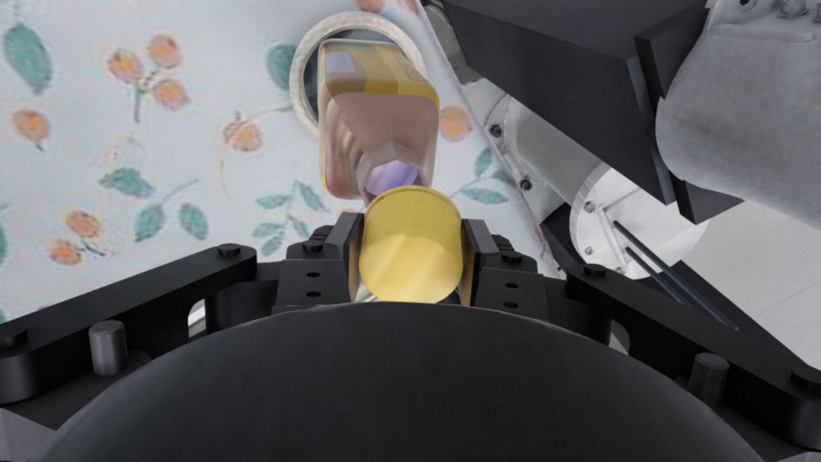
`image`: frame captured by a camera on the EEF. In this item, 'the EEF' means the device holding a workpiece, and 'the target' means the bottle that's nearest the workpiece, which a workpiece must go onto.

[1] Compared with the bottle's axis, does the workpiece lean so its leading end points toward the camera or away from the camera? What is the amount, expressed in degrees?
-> toward, 7°
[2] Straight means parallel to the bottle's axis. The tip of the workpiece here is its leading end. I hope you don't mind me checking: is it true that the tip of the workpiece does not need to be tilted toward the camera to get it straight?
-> Yes
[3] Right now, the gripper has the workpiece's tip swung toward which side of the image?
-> Right
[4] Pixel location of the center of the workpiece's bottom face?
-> (412, 227)
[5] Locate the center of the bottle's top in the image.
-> (394, 190)
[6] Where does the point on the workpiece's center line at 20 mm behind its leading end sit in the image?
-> (410, 267)
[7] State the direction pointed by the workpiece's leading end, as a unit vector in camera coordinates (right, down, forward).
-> [0.03, -0.60, 0.80]
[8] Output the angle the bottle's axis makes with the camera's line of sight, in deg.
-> 23°
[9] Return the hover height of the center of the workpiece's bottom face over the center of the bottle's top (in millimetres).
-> 32.3 mm
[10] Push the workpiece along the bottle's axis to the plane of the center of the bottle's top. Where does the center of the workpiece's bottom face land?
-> (399, 190)
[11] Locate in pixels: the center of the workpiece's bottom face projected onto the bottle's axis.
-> (407, 227)
